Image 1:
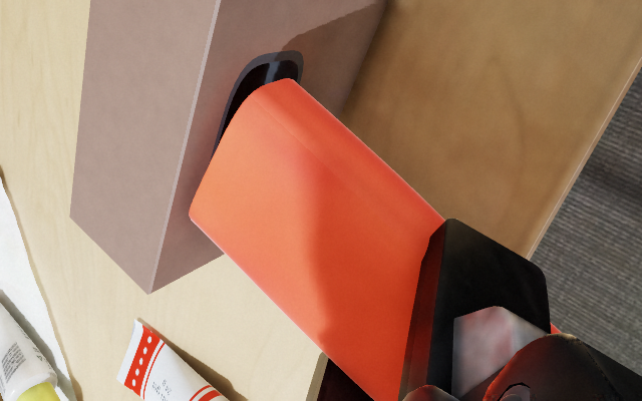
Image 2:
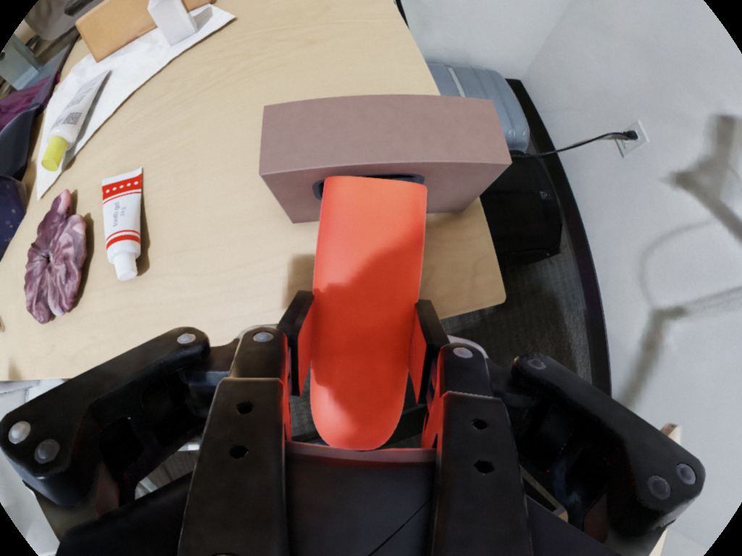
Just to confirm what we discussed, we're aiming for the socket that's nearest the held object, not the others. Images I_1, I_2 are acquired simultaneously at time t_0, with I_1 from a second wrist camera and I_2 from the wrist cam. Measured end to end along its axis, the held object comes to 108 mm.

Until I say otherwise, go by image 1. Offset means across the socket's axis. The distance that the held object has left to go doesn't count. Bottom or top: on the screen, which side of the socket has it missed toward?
bottom

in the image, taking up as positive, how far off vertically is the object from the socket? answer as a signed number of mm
-3.4 mm

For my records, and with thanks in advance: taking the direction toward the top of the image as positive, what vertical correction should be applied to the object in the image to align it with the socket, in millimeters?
+3.4 mm

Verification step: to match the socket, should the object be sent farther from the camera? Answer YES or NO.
YES

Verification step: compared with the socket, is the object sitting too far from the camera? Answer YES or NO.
NO

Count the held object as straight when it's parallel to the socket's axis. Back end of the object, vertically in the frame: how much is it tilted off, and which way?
5°, down

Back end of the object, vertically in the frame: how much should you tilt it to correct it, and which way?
5°, up

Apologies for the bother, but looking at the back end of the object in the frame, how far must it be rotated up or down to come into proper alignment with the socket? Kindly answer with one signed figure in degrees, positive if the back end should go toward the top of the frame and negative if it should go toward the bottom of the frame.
+5°

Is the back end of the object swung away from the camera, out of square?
Yes
